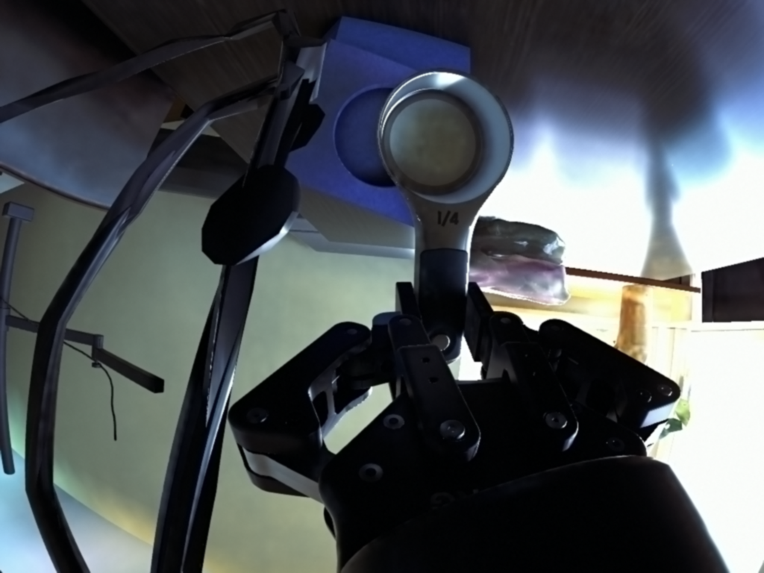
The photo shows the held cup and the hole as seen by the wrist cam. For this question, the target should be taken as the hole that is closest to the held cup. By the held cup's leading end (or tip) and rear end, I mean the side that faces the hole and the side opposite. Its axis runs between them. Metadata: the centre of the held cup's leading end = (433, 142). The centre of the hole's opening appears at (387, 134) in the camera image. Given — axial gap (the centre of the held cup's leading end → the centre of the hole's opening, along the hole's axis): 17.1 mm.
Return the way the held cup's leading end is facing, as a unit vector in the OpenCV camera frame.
[-0.13, -0.29, 0.95]
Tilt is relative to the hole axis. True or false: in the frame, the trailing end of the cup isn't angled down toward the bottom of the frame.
True
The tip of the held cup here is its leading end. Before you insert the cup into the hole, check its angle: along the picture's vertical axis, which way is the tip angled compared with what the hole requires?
Down
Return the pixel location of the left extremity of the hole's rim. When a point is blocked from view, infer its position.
(332, 135)
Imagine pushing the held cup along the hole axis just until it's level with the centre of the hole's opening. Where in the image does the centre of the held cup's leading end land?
(427, 144)
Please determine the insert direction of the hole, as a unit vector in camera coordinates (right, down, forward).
[-0.06, -0.33, 0.94]
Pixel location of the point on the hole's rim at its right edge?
(441, 136)
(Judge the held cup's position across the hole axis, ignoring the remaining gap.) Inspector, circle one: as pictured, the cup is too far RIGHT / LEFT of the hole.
Right
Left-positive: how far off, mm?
-20.4 mm
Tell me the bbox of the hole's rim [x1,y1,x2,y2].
[333, 83, 440, 187]
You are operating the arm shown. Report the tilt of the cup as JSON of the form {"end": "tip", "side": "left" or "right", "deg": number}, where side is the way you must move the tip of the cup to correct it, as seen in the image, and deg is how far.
{"end": "tip", "side": "right", "deg": 4}
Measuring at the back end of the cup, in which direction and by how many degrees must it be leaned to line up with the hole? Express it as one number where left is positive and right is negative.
+4°
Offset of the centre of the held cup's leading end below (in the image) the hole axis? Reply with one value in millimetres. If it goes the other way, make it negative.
4.3
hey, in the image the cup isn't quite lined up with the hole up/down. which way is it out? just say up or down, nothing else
down
